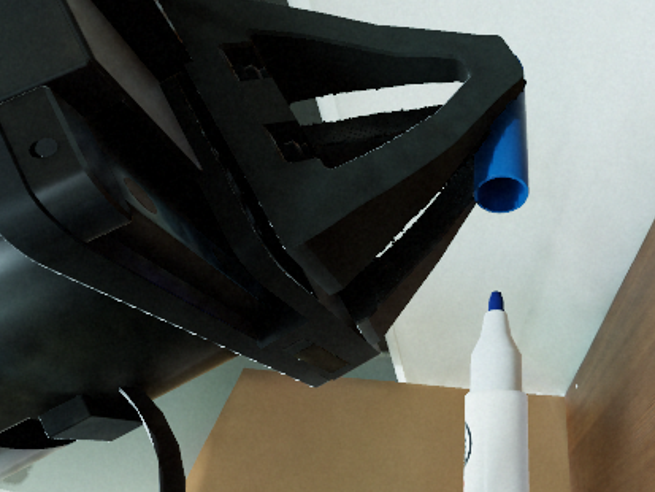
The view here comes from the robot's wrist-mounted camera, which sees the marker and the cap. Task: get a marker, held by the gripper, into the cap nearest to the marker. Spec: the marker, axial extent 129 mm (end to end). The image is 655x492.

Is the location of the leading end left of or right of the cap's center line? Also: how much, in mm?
left, 2 mm
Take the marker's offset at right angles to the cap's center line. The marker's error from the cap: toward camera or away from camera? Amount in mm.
Toward camera, 3 mm.
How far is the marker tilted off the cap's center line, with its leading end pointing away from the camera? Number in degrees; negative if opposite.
0.4
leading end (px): [496, 290]
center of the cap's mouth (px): [501, 195]
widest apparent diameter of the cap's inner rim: 49 px
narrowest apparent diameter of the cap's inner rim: 34 px
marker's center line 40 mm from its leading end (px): [496, 445]
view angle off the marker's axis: 64.0°
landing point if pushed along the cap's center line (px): [494, 187]
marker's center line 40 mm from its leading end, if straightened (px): [497, 445]
